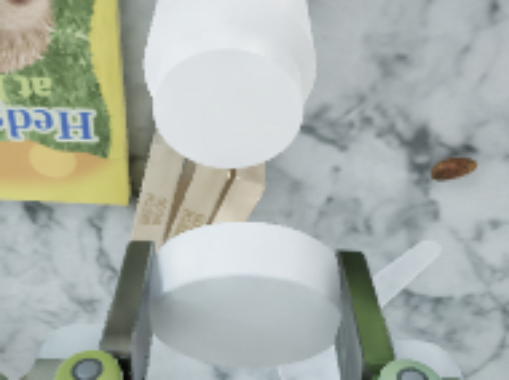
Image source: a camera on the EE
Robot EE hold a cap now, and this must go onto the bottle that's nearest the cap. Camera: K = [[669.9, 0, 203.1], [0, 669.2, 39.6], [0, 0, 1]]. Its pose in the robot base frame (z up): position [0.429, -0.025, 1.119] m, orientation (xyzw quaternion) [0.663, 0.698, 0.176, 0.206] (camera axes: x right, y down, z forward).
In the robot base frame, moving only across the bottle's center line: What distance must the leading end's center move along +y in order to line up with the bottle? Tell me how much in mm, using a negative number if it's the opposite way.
-6.6
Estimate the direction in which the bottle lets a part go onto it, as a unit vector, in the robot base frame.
[0.00, 0.00, -1.00]
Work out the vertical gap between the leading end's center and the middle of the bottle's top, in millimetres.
33.7
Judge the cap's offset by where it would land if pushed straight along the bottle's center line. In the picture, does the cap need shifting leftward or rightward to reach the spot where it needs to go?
It needs shifting leftward.
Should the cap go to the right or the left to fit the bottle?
It should go to the left.
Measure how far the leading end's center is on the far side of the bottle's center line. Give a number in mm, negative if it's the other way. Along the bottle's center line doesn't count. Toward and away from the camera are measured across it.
+25.0
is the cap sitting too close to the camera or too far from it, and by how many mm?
too far from the camera, 25.0 mm
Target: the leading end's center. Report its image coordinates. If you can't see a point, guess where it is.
[245, 275]
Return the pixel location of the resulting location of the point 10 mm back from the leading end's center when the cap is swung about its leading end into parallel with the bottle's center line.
[245, 309]
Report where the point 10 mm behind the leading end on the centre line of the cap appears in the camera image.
[245, 314]
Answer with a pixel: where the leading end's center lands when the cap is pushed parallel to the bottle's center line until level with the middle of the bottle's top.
[245, 180]
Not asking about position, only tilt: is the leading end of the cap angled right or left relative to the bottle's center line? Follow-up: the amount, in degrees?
0.1° left
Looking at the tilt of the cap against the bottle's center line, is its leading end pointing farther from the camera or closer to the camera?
closer
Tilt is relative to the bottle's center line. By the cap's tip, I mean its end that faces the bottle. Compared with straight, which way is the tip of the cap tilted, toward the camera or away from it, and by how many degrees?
Toward the camera, 10.2°
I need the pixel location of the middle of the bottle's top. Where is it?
[227, 112]
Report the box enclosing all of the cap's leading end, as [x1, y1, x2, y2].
[151, 221, 341, 319]
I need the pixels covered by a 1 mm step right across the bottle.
3.7
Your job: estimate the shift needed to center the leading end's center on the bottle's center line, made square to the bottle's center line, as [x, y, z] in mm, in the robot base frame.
[-24.7, -6.6, 0.0]
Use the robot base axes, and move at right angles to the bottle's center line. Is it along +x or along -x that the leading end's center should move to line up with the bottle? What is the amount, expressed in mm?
24.7 mm -x
